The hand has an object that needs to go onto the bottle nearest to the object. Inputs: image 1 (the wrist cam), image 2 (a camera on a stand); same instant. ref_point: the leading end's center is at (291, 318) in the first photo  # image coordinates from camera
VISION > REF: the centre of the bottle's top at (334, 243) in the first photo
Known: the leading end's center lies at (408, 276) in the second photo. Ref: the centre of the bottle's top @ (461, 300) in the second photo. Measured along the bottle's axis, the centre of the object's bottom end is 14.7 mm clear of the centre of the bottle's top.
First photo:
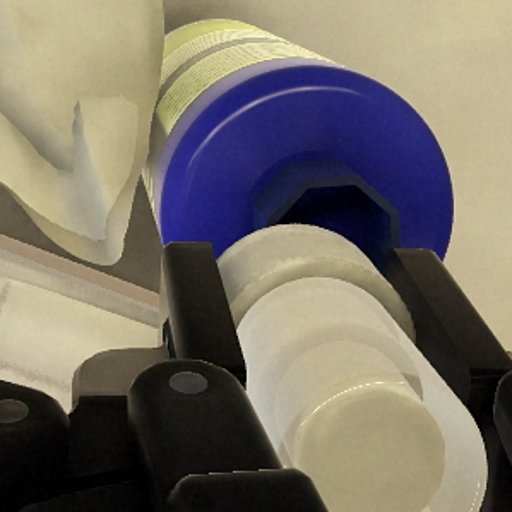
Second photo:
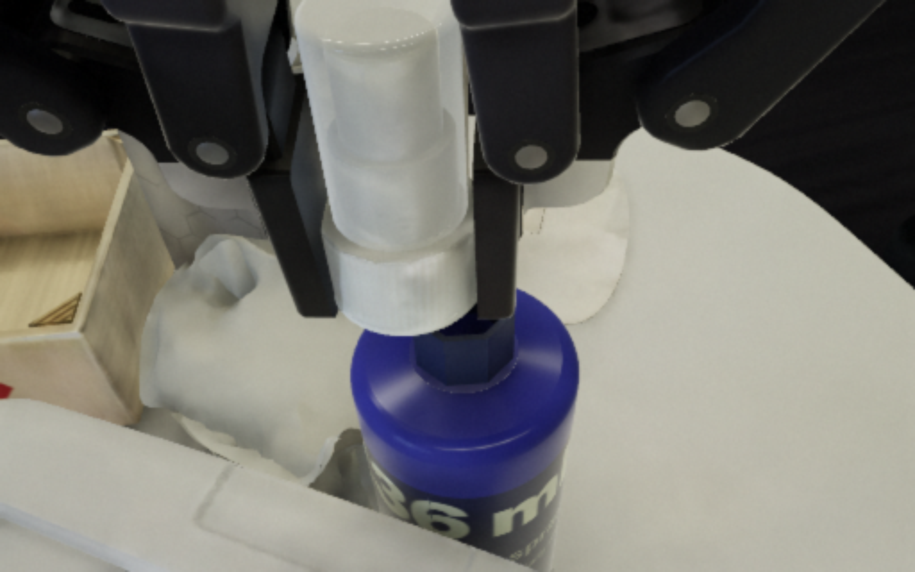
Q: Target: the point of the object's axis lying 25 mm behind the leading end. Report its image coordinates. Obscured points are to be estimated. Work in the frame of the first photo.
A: (328, 383)

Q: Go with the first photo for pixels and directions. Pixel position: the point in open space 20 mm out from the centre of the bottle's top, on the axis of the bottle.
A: (366, 278)

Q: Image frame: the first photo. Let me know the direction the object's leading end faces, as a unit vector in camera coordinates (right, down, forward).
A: [-0.05, -0.13, 0.99]

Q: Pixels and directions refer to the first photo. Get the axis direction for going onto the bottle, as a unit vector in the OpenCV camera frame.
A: [-0.05, -0.13, 0.99]

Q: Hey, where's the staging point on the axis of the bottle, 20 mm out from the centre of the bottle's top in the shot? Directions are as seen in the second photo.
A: (459, 226)

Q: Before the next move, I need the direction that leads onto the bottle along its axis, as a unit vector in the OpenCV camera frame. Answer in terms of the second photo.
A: [0.03, 0.69, 0.73]

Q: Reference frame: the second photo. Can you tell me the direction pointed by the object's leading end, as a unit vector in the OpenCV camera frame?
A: [0.03, 0.68, 0.73]

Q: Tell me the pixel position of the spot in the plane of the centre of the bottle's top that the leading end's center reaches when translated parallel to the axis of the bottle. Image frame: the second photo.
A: (414, 329)

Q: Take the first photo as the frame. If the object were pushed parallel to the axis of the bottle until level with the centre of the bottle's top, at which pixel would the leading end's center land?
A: (273, 289)

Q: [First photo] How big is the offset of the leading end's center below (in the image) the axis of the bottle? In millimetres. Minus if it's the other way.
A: +7.2

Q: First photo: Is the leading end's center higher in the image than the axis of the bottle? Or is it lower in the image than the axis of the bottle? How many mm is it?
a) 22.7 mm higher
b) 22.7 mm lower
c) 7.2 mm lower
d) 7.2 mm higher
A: c

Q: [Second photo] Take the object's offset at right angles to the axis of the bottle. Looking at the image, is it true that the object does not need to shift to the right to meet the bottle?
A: No

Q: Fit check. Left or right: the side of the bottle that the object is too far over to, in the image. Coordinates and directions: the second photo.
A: Left
